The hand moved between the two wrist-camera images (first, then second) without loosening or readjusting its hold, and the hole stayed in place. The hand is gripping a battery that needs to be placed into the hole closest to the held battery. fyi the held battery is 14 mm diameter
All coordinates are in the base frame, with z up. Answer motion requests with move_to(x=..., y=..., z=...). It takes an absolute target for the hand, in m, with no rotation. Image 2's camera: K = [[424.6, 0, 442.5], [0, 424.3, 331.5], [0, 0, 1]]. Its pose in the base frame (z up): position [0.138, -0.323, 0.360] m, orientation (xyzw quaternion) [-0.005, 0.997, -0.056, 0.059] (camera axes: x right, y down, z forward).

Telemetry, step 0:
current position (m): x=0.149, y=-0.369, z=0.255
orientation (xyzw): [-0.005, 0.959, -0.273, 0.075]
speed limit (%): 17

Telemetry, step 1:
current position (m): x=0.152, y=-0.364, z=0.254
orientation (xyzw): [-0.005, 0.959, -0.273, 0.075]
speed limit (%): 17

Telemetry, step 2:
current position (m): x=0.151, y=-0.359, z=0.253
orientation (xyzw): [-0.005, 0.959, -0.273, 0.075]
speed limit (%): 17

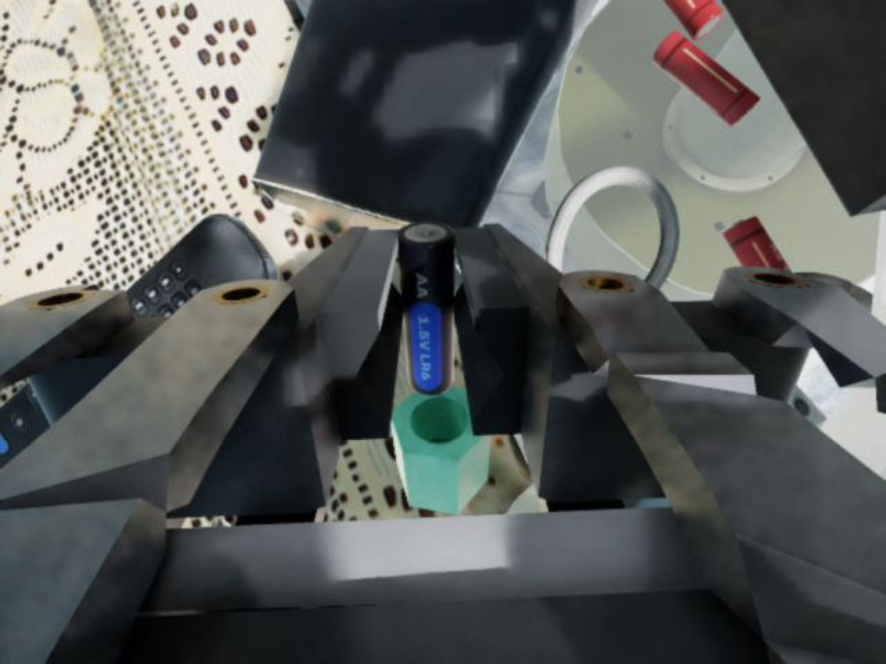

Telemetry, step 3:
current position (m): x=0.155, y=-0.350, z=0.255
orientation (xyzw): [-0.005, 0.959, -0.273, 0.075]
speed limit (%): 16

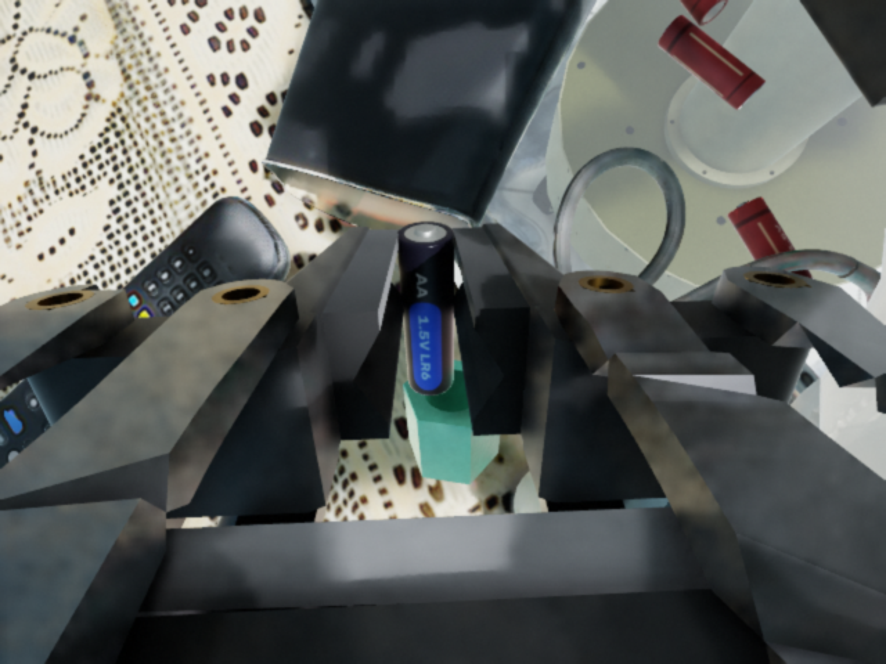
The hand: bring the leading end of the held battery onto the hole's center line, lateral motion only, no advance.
move_to(x=0.149, y=-0.352, z=0.253)

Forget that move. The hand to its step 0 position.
move_to(x=0.149, y=-0.369, z=0.255)
